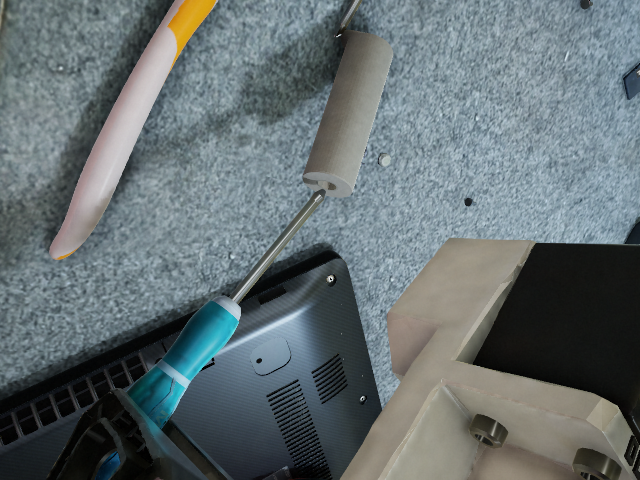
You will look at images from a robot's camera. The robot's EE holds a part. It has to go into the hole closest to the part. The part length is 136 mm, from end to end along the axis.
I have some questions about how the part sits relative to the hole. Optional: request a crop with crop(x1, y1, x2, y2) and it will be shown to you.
crop(240, 160, 370, 290)
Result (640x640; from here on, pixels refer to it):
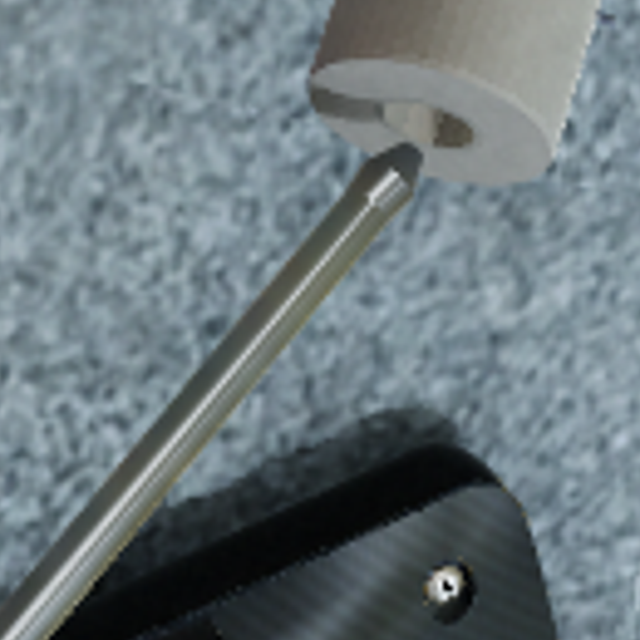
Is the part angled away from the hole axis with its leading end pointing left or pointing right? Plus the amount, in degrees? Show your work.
Leading end at [412, 150]
30 mm back along its center line: [163, 464]
If it were straight, that would be at [290, 533]
The difference has a component of 141.6 px left
At about 14.58 px/mm, that's 141.6 / 14.58 = 9.7 mm
Its rear end leans asin(9.7 / 30) = 19° that way, so its leading end points right
Answer: 19° right
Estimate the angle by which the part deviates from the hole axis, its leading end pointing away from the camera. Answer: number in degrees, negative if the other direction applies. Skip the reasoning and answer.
2
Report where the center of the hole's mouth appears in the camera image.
[428, 124]
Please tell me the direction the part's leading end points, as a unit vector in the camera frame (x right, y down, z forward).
[0.57, -0.75, 0.34]
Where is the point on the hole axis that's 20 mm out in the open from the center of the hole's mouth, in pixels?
[350, 373]
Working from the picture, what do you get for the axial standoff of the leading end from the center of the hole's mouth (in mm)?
2.4
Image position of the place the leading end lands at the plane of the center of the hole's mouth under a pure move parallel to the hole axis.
[421, 120]
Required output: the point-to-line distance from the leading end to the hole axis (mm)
0.7
